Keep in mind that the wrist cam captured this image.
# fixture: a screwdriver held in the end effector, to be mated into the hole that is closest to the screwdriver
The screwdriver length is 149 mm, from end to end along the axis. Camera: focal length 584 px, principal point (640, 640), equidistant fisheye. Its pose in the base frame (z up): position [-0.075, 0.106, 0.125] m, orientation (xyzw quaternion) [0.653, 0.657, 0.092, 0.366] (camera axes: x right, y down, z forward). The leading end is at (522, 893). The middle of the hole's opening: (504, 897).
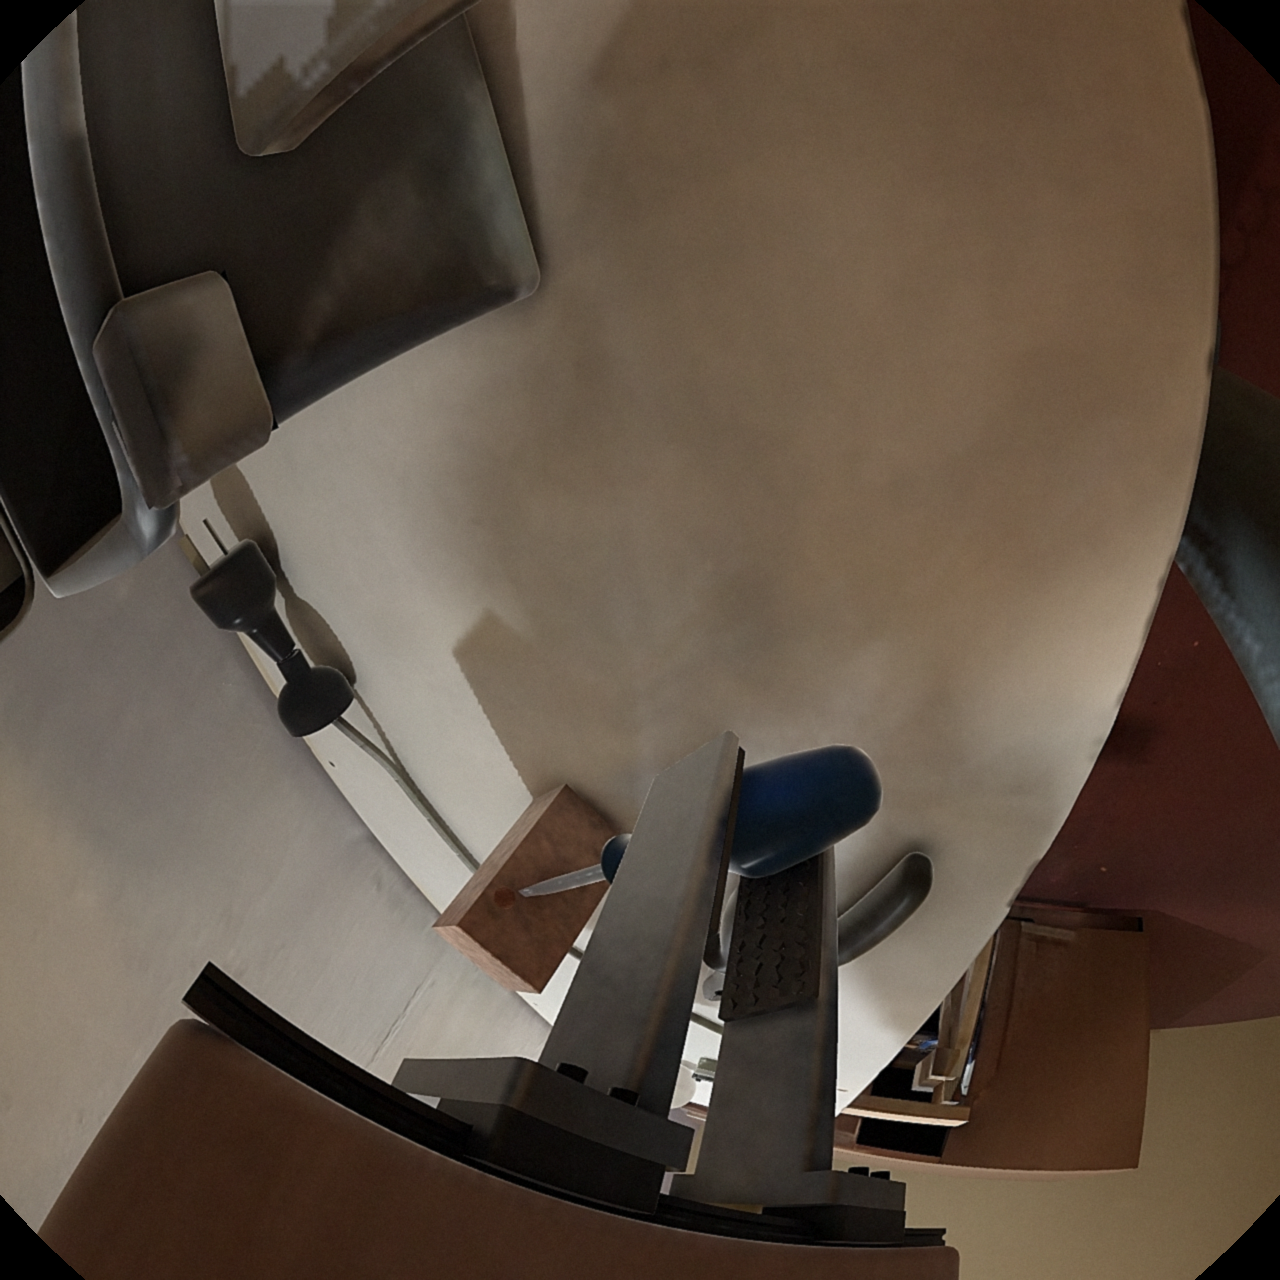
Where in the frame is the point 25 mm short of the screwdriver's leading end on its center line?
(555, 884)

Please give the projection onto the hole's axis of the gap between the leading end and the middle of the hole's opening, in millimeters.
1

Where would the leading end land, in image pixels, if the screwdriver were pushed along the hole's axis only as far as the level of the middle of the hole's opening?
(521, 893)

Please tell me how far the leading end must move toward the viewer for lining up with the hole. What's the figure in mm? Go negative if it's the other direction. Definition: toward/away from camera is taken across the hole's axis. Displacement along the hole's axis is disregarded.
7

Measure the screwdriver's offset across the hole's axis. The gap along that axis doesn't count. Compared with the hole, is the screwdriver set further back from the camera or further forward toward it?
Further back

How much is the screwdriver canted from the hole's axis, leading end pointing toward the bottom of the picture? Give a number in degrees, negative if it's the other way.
2

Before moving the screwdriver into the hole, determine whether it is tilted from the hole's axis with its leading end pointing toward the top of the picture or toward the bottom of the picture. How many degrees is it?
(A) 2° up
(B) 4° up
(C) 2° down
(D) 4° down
C

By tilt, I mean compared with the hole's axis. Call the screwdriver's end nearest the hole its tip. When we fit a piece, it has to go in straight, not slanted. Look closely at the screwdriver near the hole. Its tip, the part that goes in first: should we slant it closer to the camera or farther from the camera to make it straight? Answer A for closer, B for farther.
B

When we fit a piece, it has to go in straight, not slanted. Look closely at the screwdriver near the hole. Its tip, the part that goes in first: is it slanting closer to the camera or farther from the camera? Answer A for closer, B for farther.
A

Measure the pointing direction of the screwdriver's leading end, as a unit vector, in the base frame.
[0.68, -0.73, 0.04]

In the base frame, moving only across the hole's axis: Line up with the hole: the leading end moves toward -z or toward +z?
+z

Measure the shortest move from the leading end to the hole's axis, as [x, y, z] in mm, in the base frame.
[-3.6, -3.3, 5.2]

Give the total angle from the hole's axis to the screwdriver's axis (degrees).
3
